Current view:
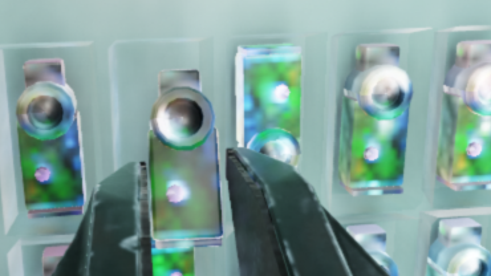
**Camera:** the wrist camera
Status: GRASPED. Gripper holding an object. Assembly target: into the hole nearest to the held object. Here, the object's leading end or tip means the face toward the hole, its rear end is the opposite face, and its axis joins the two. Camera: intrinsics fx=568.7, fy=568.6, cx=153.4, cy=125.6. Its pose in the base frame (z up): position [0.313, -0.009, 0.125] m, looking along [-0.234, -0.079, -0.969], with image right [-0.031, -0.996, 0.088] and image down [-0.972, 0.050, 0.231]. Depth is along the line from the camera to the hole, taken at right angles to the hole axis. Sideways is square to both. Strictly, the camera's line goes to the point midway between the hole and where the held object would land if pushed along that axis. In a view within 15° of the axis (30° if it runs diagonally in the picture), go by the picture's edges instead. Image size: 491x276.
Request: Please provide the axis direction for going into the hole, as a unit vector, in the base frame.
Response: [0.00, 0.00, -1.00]
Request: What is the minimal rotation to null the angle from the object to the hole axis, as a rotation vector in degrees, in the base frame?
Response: [4, -22, 0]
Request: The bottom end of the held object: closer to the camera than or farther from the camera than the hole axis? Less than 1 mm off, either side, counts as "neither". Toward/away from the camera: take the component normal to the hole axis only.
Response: farther
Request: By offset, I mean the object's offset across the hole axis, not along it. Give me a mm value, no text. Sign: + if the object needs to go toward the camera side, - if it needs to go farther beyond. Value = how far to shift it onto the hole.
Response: 2.8
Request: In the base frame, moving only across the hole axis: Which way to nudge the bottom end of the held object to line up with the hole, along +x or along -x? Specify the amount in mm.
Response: 2.0 mm +x
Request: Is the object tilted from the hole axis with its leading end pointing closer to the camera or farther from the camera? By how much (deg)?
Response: 21.9° farther
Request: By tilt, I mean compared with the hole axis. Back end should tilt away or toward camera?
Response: away
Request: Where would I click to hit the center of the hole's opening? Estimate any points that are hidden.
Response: (163, 135)
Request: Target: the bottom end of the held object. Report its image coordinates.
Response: (181, 158)
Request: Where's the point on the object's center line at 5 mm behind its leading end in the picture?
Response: (183, 155)
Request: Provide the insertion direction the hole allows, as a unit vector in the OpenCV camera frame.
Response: [-0.09, -0.23, 0.97]
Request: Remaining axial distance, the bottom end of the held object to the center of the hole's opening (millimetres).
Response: 10.4 mm
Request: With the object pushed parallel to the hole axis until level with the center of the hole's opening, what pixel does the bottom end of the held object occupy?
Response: (175, 144)
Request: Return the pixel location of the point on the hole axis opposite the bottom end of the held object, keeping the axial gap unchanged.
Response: (169, 148)
